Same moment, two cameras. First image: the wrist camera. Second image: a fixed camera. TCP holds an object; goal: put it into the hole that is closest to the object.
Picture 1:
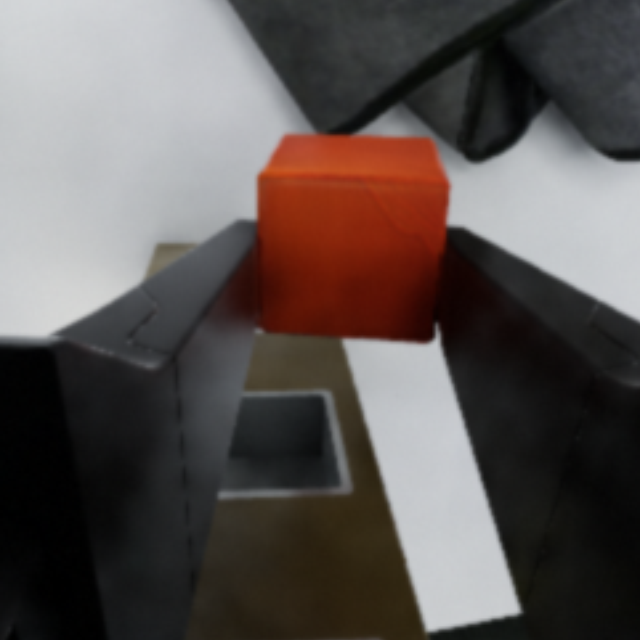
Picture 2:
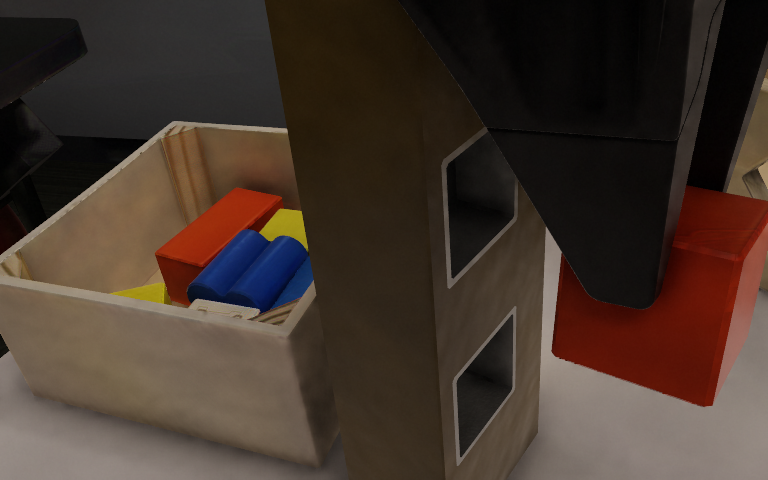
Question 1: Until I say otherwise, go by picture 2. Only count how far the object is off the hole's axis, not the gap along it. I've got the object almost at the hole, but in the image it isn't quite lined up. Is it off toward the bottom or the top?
bottom

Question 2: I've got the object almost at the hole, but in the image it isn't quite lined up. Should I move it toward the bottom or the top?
top

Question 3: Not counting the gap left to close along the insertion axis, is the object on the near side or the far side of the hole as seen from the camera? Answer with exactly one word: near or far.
near

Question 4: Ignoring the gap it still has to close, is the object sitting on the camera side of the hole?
Yes

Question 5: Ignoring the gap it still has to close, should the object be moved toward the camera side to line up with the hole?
No

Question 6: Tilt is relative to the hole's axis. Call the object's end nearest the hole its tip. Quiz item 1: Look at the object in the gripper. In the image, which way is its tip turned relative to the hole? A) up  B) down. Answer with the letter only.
B

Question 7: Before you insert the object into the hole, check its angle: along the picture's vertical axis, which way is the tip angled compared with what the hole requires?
Down
